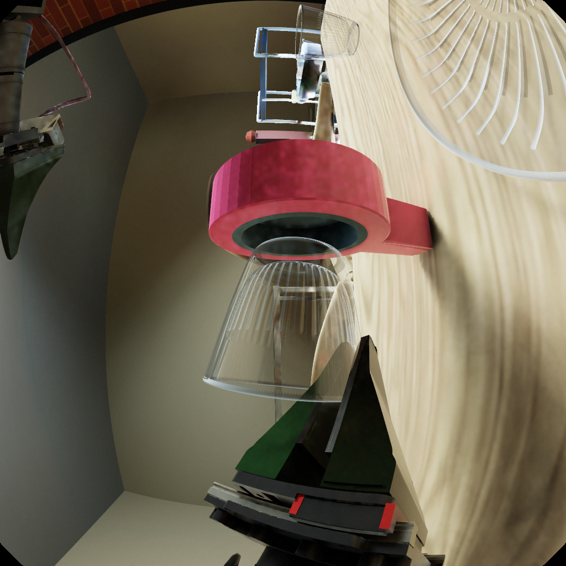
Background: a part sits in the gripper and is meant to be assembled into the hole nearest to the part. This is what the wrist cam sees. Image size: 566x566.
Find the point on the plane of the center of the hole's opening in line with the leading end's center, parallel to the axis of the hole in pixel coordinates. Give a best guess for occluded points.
(298, 246)

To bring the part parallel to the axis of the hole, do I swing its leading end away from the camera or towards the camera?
towards

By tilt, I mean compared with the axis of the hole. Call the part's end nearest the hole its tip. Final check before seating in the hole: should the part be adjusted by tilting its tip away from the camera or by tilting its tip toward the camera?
It should be adjusted by tilting its tip 10.8° toward the camera.

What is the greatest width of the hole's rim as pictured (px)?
118

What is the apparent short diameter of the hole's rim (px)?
38

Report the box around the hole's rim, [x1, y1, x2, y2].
[241, 216, 358, 254]

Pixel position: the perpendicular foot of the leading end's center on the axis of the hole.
(300, 252)

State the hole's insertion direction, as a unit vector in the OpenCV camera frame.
[-0.01, -0.99, 0.15]

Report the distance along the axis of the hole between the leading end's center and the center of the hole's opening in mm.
8 mm

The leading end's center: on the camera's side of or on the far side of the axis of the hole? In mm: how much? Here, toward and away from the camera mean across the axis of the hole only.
13 mm to the far side

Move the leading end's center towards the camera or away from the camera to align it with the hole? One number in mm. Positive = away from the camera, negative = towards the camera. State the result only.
-13

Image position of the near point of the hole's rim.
(299, 216)

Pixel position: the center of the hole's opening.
(299, 239)

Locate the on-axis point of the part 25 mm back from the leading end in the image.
(295, 297)

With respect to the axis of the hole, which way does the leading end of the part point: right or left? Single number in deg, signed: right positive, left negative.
5.9

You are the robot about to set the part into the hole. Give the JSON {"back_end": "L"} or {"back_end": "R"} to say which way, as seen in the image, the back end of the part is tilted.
{"back_end": "L"}
